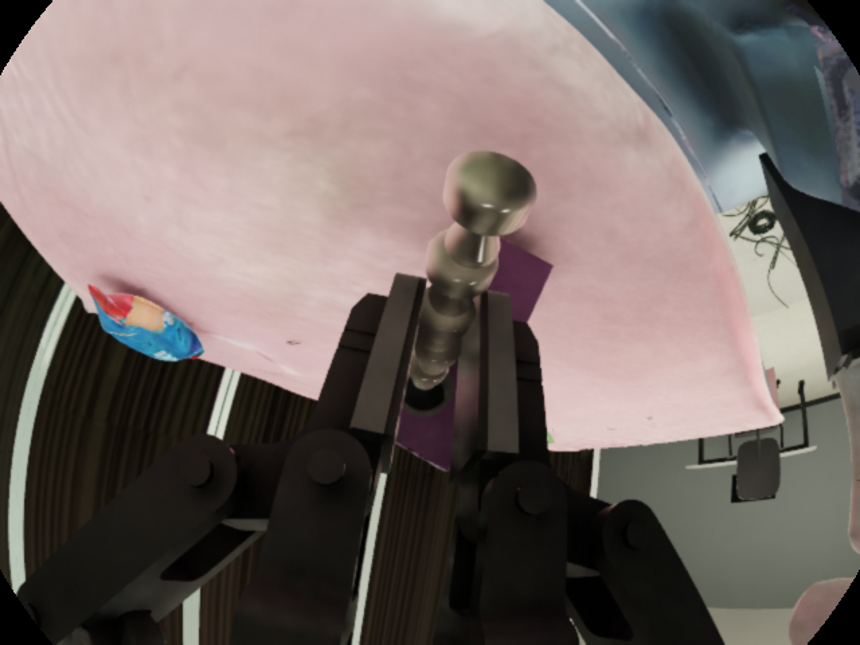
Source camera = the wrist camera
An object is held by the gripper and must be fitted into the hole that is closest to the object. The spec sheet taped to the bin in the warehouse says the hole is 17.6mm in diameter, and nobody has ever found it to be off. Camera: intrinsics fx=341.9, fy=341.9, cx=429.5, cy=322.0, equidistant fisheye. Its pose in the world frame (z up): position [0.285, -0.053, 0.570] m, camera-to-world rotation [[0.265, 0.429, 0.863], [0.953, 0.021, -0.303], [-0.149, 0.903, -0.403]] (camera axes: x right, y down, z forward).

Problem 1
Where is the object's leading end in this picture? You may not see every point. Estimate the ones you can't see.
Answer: [424, 378]

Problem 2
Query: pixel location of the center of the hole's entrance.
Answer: [423, 386]

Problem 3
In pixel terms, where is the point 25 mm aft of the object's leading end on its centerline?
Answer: [433, 350]

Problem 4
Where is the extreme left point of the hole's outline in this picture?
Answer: [398, 385]

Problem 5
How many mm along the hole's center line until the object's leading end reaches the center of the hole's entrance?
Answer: Hard to tell from nearly end-on: roughly 6 to 20 mm. A side view would help.

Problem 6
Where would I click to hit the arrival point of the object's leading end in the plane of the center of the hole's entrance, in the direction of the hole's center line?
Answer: [423, 385]

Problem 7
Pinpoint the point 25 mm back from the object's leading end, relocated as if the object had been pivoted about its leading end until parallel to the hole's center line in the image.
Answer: [427, 355]

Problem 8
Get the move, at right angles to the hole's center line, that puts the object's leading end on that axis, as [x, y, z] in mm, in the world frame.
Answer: [0.0, 0.1, 0.2]

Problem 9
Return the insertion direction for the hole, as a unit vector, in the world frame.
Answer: [0.95, -0.31, 0.00]

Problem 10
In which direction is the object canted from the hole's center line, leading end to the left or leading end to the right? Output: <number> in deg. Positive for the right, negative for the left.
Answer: -4

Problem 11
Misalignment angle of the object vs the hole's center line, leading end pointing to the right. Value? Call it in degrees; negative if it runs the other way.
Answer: -4

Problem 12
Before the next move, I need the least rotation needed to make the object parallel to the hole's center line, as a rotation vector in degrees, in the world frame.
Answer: [1, 3, 3]

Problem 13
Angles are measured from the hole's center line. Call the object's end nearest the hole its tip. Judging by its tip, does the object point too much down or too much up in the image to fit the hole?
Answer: down

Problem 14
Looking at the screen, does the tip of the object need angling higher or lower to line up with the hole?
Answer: Higher

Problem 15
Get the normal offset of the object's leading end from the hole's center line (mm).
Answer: 0
